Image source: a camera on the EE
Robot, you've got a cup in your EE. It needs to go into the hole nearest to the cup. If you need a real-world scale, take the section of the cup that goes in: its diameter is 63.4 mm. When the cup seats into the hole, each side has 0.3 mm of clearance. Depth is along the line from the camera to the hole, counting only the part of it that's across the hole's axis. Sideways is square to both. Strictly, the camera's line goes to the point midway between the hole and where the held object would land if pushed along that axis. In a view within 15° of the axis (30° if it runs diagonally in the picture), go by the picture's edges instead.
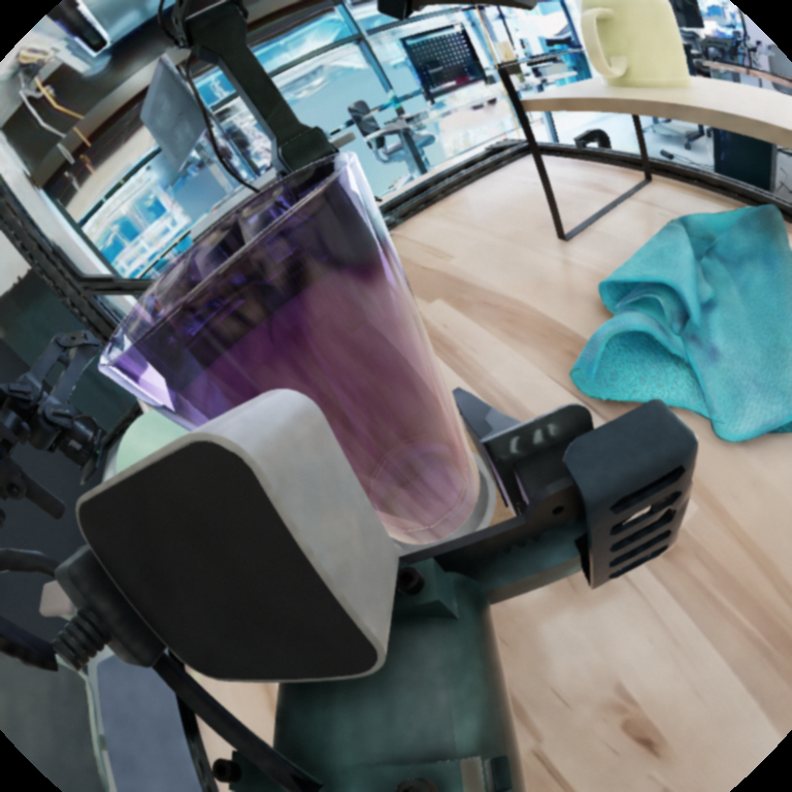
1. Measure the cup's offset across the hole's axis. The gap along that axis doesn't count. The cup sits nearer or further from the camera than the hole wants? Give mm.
Further, 3.3 mm.
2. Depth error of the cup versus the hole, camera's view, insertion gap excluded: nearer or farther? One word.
farther
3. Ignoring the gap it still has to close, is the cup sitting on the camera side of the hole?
No
